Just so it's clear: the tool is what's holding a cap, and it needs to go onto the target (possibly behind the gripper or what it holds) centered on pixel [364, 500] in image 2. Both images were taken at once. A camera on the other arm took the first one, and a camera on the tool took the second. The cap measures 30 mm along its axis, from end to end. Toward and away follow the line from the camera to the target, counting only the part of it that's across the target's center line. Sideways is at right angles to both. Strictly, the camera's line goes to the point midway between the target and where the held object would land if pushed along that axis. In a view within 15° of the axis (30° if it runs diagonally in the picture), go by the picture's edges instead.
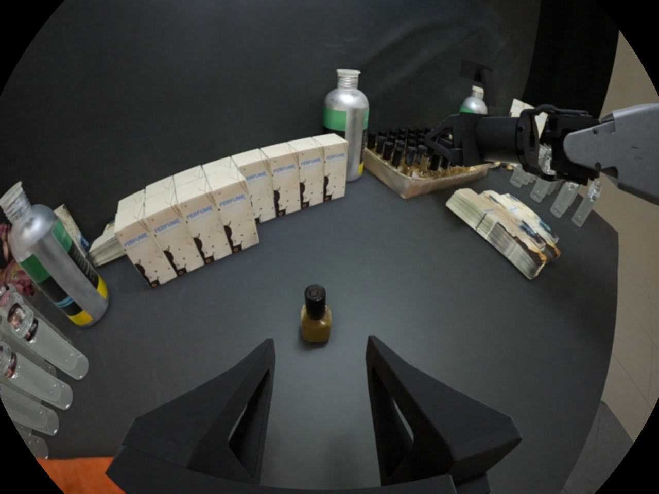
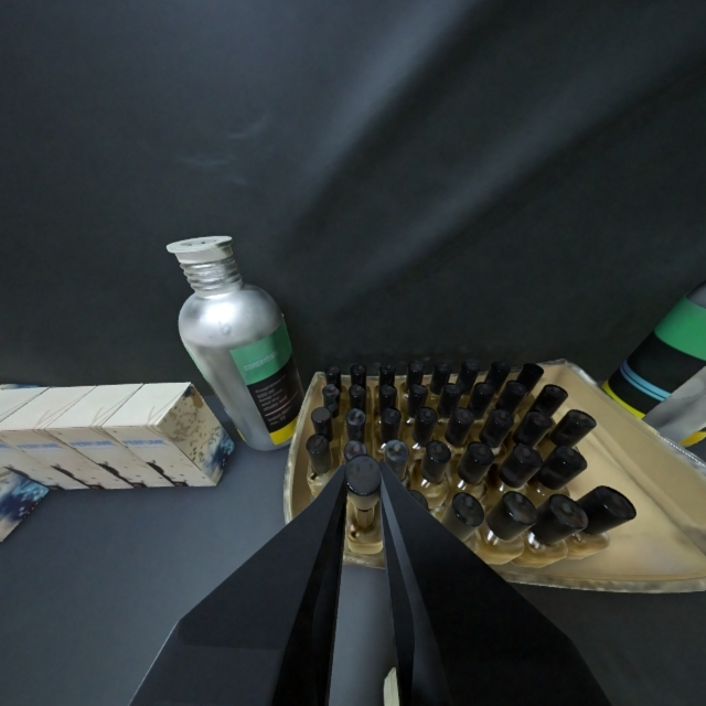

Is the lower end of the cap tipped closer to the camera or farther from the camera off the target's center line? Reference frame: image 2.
farther
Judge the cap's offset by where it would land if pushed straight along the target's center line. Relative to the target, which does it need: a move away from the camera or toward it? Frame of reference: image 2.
away
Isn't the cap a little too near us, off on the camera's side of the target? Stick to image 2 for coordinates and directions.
Yes
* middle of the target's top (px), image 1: (425, 156)
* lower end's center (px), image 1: (429, 146)
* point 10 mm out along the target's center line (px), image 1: (426, 150)
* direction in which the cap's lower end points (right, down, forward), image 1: [-0.10, 0.60, 0.79]
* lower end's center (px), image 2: (363, 491)
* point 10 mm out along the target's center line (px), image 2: (363, 492)
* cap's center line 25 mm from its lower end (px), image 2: (363, 476)
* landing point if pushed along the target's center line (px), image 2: (364, 505)
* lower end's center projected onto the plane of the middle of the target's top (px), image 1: (426, 157)
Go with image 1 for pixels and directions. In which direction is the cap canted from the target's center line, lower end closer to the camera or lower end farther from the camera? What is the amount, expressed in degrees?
farther, 5°
